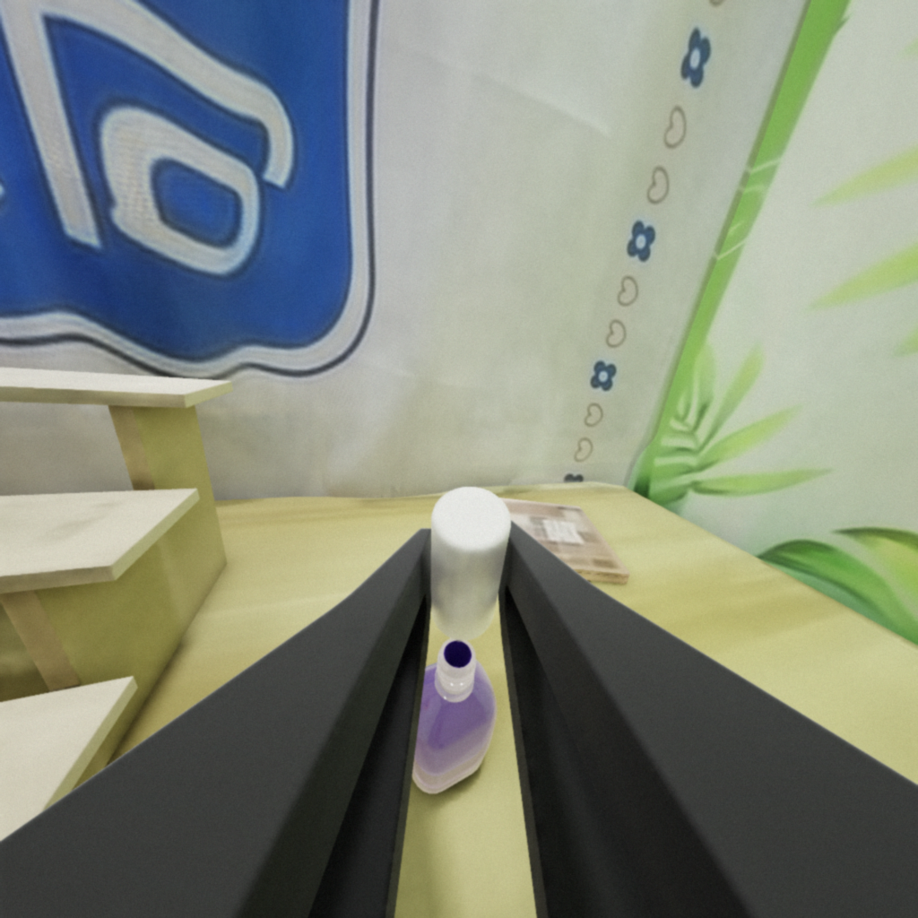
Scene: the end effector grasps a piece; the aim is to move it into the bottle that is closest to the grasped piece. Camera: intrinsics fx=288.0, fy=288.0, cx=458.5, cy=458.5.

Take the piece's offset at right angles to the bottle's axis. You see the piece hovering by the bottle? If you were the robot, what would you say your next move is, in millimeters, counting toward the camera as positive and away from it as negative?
+3.2 mm
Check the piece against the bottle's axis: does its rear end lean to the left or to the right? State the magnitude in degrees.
0.6° left
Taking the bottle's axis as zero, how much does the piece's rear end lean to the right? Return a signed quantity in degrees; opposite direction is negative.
-0.6
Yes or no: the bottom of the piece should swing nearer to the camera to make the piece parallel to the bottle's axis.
Yes
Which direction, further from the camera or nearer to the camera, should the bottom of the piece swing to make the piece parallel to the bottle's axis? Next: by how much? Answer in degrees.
23.7° nearer
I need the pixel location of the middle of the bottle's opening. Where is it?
[457, 653]
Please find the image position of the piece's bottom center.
[459, 636]
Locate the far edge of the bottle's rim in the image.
[459, 640]
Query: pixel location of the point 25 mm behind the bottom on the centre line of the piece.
[462, 608]
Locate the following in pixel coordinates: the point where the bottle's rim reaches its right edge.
[471, 656]
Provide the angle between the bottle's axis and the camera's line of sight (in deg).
36.8
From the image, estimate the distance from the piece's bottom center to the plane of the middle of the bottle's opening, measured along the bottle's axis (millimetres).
3.6
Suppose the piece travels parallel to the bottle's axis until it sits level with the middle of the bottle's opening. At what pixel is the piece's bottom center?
[458, 644]
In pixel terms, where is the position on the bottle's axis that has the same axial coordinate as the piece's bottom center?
[458, 645]
